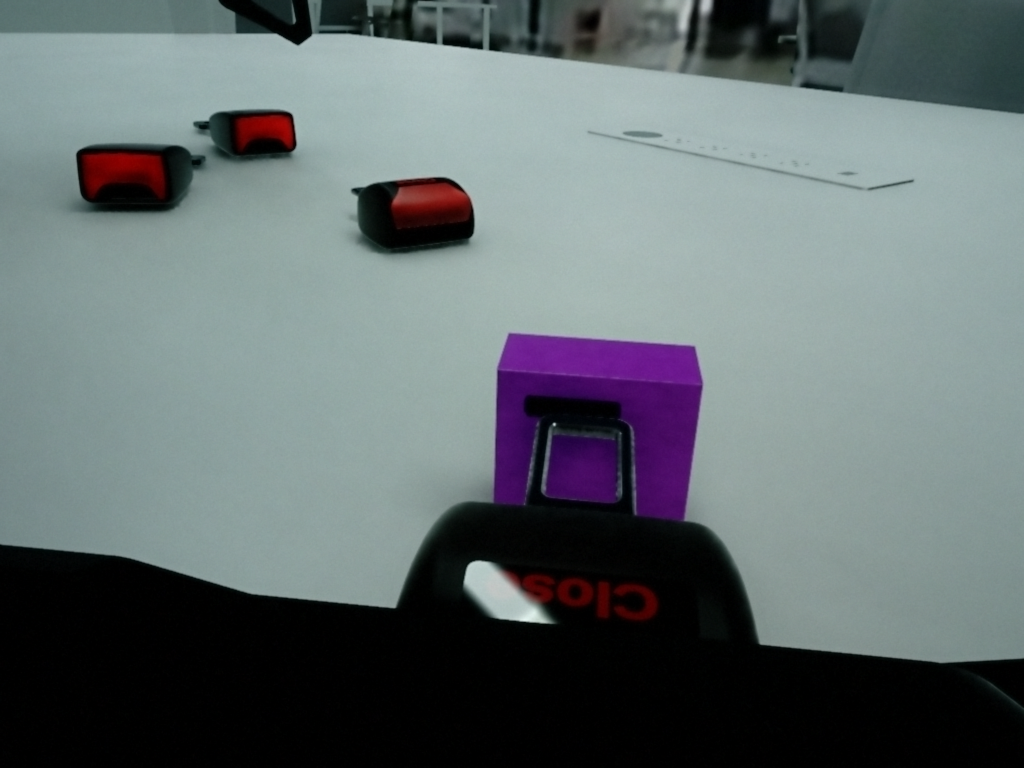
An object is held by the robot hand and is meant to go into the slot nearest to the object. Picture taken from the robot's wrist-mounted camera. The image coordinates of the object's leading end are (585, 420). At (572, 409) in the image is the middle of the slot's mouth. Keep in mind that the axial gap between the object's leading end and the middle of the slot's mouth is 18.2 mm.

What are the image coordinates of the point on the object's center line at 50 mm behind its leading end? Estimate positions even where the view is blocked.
(574, 592)
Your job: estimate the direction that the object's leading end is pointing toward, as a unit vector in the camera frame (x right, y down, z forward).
[0.11, -0.51, 0.85]
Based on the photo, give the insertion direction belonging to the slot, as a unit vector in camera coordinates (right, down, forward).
[0.11, -0.42, 0.90]
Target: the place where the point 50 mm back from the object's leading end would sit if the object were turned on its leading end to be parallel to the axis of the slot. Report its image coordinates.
(574, 566)
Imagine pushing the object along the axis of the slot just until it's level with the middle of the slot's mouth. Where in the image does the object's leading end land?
(588, 383)
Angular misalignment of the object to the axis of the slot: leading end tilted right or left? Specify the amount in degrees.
Left, 0.6°
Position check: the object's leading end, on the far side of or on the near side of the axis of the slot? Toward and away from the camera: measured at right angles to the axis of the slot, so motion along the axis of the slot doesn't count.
Near side
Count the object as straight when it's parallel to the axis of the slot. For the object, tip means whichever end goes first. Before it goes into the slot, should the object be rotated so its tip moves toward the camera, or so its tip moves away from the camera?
It should be rotated so its tip moves away from the camera.
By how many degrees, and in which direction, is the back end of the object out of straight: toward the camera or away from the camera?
5.9°, away from the camera
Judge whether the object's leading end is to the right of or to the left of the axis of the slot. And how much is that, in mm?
Right, 3.1 mm
